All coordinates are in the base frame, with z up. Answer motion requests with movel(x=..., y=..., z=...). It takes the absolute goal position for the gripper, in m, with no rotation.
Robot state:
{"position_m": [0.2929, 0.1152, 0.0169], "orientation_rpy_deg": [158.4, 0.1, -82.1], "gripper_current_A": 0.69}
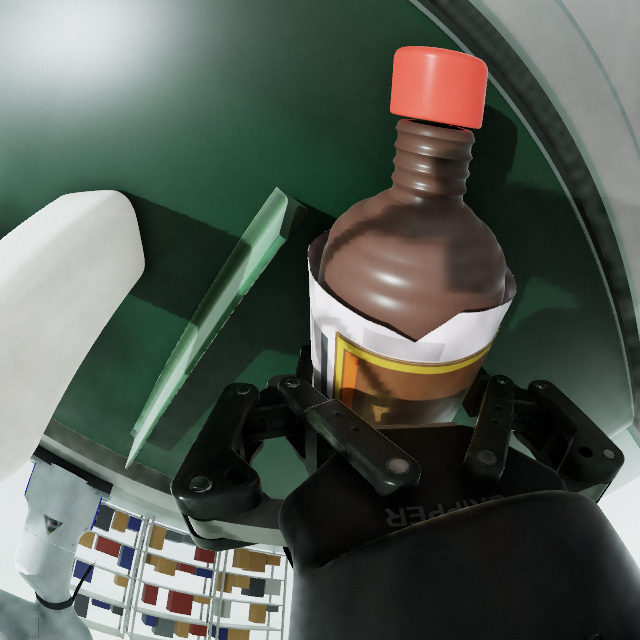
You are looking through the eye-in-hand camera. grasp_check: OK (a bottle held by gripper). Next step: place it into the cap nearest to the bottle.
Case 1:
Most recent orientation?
[158.4, 0.1, -82.1]
